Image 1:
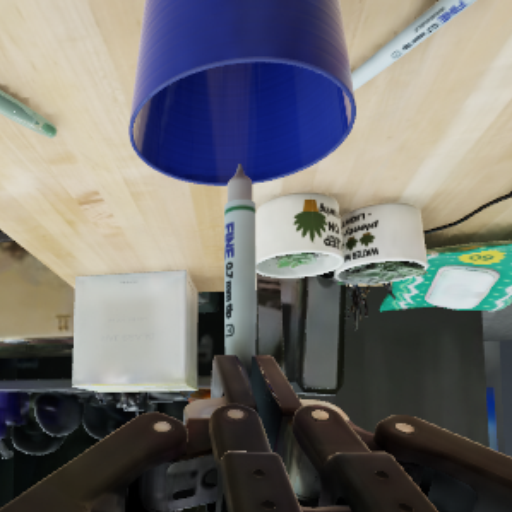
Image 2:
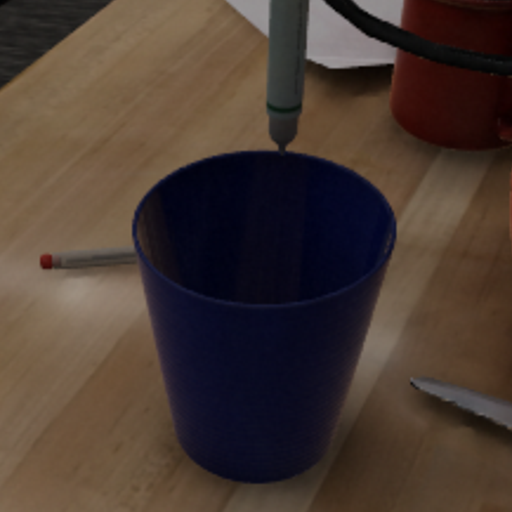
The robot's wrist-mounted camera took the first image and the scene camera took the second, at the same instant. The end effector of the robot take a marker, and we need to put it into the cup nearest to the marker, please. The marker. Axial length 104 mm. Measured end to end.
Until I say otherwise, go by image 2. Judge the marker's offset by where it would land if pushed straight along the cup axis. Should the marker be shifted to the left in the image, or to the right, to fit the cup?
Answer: It should be shifted to the left.

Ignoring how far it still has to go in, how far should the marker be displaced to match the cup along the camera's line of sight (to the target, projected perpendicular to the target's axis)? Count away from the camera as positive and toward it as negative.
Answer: -10.5 mm

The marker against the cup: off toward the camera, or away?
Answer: away
